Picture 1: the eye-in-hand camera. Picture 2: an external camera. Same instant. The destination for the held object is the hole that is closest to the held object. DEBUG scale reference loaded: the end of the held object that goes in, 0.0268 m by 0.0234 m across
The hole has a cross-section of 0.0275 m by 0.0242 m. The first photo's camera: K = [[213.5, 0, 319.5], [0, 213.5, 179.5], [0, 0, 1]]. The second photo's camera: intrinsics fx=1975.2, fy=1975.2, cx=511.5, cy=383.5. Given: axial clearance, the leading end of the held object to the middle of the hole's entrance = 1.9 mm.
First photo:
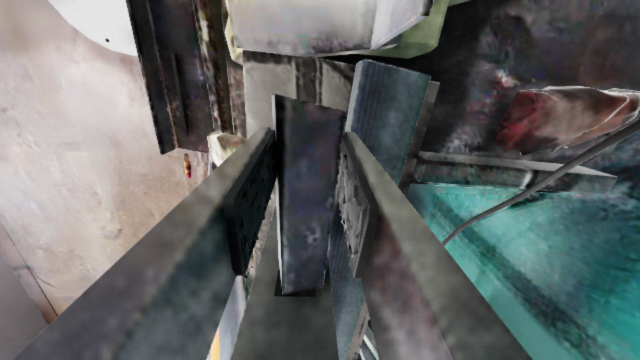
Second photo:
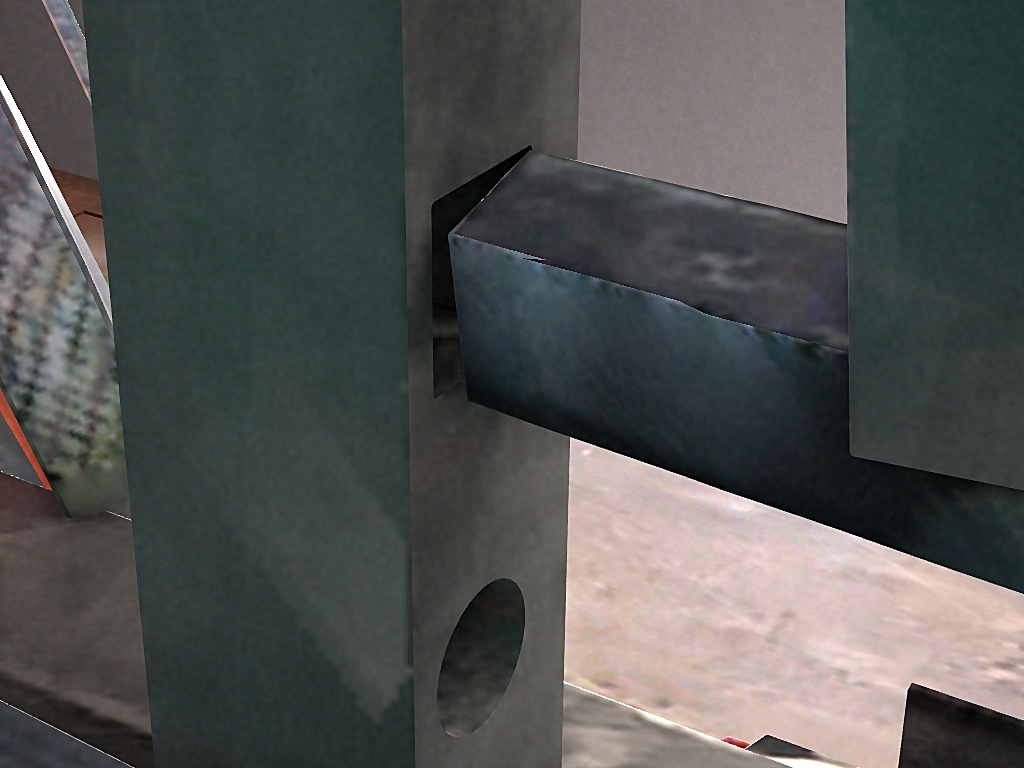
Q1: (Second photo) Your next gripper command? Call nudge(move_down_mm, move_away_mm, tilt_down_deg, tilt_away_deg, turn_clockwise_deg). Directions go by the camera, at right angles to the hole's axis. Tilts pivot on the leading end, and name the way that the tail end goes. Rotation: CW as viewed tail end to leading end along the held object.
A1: nudge(-0.1, 0.1, -1, -1, 12)

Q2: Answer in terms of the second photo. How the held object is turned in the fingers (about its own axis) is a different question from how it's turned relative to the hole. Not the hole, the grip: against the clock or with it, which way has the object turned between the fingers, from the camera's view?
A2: against

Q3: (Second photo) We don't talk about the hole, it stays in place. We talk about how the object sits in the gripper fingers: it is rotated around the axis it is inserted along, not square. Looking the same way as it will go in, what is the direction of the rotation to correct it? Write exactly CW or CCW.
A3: CW
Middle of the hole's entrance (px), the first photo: [298, 275]
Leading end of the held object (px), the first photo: [299, 272]
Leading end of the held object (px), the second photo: [495, 275]
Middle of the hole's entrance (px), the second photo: [483, 270]
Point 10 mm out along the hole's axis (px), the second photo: [549, 288]
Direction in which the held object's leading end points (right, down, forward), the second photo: [-0.85, -0.27, 0.44]
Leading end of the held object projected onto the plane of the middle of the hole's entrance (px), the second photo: [482, 271]
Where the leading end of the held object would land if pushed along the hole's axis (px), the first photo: [299, 274]

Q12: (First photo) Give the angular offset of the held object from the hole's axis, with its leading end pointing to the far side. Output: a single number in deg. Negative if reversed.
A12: -1.4

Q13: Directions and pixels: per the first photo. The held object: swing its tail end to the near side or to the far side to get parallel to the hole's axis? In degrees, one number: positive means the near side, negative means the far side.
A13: 1.4
